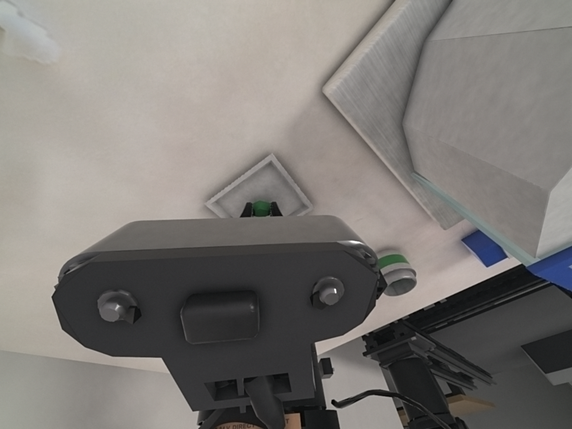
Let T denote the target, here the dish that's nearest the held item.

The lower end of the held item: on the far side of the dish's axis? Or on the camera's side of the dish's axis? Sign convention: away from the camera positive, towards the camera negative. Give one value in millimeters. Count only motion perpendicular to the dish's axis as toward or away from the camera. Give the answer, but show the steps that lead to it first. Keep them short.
Leading end at (261, 206), dish at (261, 206)
Gap along the axis ≈ 4.6 mm
Pushed straight in, it lands at (261, 203)
Its miss has a component of 2.5 px towards the camera
Scale that way ≈ 0.81 px/mm
Offset = 2.5 / 0.81 = 3.1 mm
Answer: -3.1

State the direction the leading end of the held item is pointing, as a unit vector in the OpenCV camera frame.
[-0.09, -0.54, 0.83]

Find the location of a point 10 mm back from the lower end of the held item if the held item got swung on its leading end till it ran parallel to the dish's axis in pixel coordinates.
(261, 212)

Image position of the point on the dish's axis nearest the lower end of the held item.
(261, 208)
